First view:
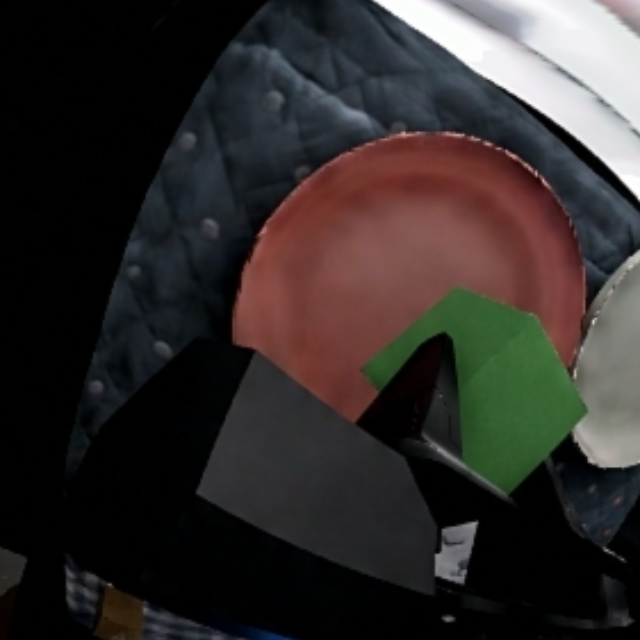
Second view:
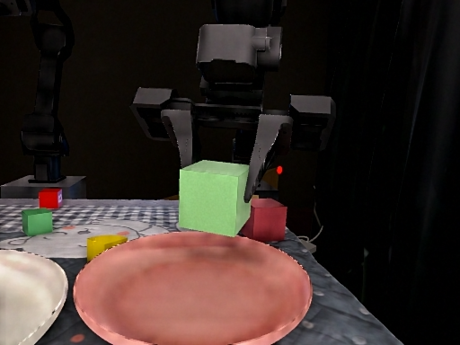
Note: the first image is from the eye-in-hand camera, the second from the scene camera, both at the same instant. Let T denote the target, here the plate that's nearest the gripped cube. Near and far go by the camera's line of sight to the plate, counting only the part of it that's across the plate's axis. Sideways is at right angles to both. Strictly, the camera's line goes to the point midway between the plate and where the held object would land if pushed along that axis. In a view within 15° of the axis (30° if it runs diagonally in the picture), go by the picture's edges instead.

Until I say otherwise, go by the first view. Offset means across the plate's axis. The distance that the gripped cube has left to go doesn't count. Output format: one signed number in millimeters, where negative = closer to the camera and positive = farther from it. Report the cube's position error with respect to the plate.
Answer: -12.7
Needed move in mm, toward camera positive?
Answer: -12.7 mm
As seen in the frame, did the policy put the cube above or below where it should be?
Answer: Below
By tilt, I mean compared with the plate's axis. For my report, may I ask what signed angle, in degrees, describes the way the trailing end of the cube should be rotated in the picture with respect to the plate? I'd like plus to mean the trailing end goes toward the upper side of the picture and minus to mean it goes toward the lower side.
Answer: -4°
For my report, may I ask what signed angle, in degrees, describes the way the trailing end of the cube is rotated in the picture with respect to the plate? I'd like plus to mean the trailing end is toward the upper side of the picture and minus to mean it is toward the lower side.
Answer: +4°
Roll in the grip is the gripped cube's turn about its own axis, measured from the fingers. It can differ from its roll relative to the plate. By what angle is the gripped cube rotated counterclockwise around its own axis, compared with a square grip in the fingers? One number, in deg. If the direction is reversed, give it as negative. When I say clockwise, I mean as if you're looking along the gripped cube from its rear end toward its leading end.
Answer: -9
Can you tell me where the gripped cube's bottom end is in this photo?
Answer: [442, 369]
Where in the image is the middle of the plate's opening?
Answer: [436, 334]
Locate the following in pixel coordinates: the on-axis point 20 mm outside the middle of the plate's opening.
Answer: [454, 348]
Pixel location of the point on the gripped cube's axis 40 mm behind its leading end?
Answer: [497, 409]
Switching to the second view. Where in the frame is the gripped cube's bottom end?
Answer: [216, 221]
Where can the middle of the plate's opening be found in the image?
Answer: [197, 269]
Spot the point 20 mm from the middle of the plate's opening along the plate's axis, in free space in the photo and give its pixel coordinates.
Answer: [198, 248]
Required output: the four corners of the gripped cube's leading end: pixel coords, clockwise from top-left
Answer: [178, 227], [201, 209], [250, 217], [234, 237]
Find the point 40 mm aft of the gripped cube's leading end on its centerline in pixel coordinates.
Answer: [218, 178]
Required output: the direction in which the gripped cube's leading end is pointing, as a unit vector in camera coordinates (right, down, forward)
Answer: [-0.05, 0.97, 0.22]
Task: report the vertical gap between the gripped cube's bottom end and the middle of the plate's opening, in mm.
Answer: 42.0 mm
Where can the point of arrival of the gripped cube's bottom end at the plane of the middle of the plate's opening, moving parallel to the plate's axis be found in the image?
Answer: [214, 265]
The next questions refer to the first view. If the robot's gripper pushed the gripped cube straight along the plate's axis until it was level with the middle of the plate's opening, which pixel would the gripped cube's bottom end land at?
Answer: [406, 334]
